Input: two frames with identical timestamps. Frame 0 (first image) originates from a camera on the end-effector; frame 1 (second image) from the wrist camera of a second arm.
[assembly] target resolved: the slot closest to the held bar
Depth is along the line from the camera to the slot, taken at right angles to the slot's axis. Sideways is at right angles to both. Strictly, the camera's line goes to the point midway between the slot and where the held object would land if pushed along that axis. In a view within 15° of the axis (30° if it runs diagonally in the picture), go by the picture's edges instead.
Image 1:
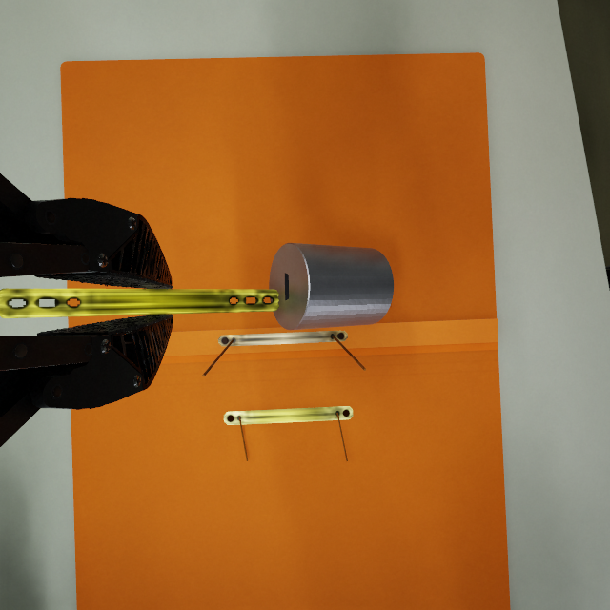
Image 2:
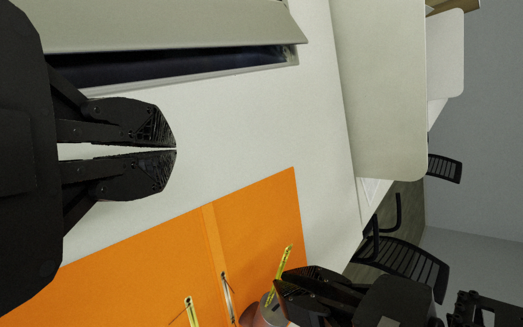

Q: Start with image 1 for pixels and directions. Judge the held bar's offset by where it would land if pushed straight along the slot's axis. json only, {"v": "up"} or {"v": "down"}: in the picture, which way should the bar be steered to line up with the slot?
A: {"v": "up"}
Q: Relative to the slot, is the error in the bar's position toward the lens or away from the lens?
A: Away from the lens
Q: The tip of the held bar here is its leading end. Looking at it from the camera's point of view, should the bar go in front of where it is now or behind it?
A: front
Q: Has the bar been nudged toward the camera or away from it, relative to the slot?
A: Away from it
